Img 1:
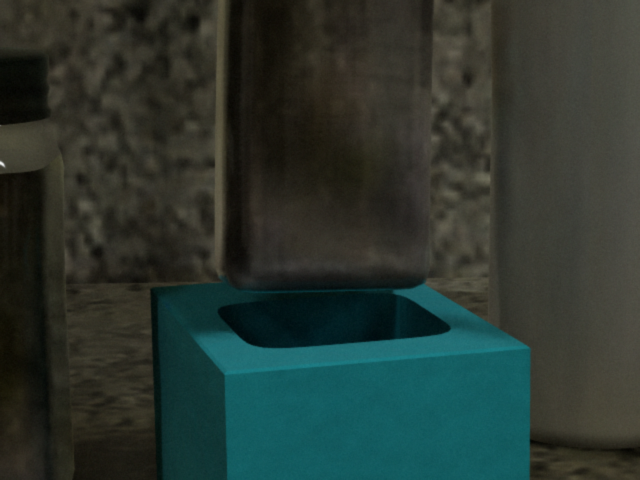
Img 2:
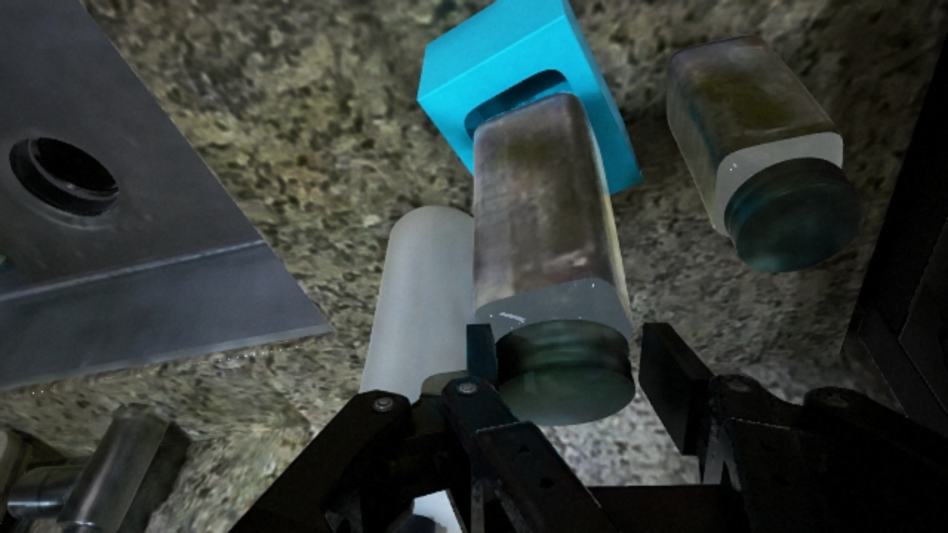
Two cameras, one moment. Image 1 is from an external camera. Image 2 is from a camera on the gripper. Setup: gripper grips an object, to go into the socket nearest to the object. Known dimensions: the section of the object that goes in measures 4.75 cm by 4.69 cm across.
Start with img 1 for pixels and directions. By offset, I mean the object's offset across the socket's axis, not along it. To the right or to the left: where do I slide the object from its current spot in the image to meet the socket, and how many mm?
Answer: To the right, 2.6 mm

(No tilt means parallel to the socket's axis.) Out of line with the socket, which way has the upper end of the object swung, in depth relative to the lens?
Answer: Away from the lens
